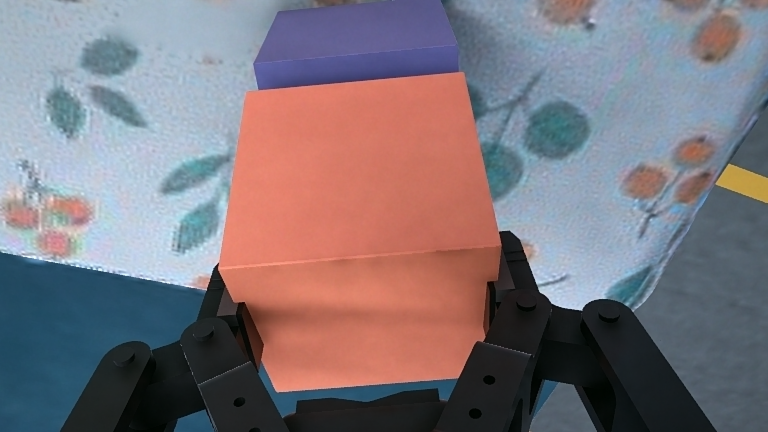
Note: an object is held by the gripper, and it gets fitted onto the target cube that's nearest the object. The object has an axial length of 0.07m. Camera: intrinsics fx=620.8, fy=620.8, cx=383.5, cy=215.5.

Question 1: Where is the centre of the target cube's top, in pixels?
(365, 147)
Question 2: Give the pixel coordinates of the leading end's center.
(365, 159)
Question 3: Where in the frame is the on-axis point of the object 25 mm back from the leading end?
(367, 212)
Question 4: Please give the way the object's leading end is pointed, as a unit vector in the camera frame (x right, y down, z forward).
[-0.05, -0.76, 0.65]
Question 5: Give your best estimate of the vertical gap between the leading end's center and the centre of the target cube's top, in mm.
10.1 mm
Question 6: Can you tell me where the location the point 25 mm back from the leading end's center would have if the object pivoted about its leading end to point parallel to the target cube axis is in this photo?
(364, 195)
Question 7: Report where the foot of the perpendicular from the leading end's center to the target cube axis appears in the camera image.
(365, 159)
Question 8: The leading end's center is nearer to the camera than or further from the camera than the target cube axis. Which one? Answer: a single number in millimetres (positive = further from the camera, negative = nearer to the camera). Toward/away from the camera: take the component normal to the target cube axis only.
+0.1
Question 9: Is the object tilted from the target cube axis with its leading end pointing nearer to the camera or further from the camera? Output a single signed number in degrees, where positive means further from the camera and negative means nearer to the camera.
-16
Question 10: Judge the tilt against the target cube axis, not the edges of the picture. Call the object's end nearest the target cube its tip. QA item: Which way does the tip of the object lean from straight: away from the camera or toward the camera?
The tip leans 16° toward the camera.
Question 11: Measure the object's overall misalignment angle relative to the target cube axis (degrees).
17 deg
